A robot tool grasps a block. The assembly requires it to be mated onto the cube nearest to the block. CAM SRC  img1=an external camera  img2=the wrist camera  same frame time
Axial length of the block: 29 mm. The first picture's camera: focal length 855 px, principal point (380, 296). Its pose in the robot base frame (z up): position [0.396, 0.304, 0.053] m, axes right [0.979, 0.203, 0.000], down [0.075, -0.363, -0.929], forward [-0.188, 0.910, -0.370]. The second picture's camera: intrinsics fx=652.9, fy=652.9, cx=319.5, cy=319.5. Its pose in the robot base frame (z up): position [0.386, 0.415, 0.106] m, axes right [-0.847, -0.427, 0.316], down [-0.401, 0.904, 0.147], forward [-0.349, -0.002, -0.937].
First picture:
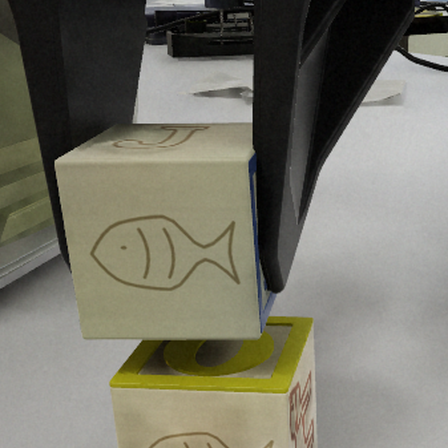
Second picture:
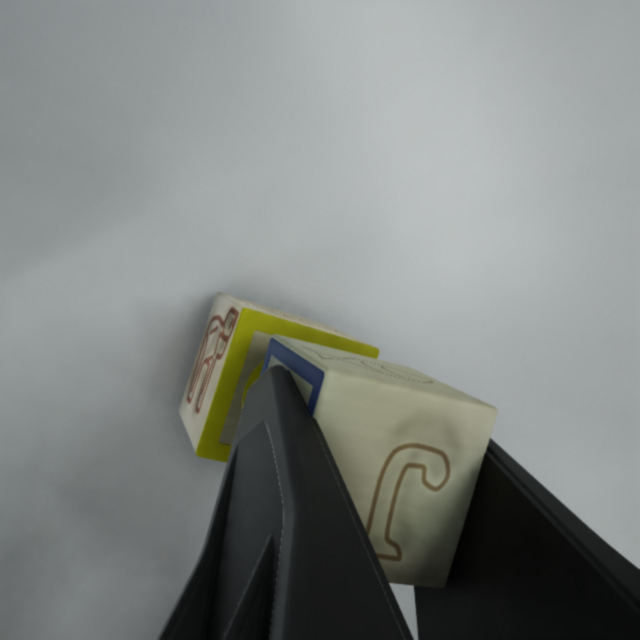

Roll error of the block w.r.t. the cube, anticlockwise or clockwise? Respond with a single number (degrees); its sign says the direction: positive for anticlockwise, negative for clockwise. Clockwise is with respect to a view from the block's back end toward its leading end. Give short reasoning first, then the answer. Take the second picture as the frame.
Across its leading end, its midline runs from (301, 499) to (343, 350)
Matched to the cube, that would run from (298, 499) to (346, 351)
So it's rolled about 2° anticlockwise
So: 2
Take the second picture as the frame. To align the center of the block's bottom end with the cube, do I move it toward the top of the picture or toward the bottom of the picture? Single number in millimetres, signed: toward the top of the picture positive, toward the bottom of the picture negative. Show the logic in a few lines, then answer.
Leading end at (322, 425), cube at (291, 400)
Gap along the axis ≈ 6.9 mm
Pushed straight on, it lands at (311, 415)
Its miss has a component of 16.1 px toward the bottom of the picture
Scale that way ≈ 5.0 px/mm
Offset = 16.1 / 5.0 = 3.2 mm
So: 3.2
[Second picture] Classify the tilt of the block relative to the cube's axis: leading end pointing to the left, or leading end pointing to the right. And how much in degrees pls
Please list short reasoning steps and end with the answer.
Leading end at (322, 425)
20 mm back along its center line: (365, 463)
If it were straight, that would be at (363, 463)
The difference has a component of 1.9 px to the right
At about 5.99 px/mm, that's 1.9 / 5.99 = 0.3 mm
Its back end leans asin(0.3 / 20) = 1° that way, so its leading end points to the left
So: left, 1°
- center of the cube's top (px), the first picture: (219, 347)
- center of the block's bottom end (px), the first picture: (192, 306)
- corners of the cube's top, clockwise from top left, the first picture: (163, 312), (314, 316), (287, 389), (106, 382)
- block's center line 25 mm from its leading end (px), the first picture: (177, 164)
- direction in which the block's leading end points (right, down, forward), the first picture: [0.02, 0.93, 0.37]
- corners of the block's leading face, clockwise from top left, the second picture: (270, 332), (411, 367), (369, 510), (226, 488)
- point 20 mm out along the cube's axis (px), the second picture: (325, 433)
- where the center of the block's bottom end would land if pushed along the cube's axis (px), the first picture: (195, 342)
